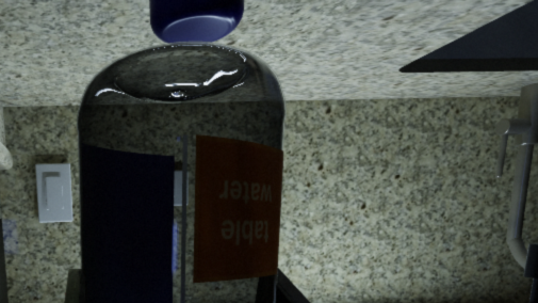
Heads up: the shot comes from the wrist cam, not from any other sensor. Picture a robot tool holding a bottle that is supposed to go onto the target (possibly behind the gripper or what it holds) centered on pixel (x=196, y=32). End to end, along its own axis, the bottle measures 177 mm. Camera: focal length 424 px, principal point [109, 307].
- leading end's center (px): [178, 74]
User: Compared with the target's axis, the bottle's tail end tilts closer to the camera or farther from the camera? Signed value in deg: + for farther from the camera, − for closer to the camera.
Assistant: -1
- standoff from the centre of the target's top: 13 mm
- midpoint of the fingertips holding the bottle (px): [168, 285]
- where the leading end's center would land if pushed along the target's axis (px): [178, 31]
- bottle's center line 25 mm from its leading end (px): [177, 151]
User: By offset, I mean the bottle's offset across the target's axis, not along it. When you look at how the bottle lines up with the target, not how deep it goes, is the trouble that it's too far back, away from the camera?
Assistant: No
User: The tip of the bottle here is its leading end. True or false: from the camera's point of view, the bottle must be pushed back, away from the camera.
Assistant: True
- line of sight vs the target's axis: 68°
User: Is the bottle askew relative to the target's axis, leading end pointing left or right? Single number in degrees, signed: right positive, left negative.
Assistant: 1
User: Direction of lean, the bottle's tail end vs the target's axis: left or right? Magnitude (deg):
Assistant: 1° left
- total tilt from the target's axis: 2°
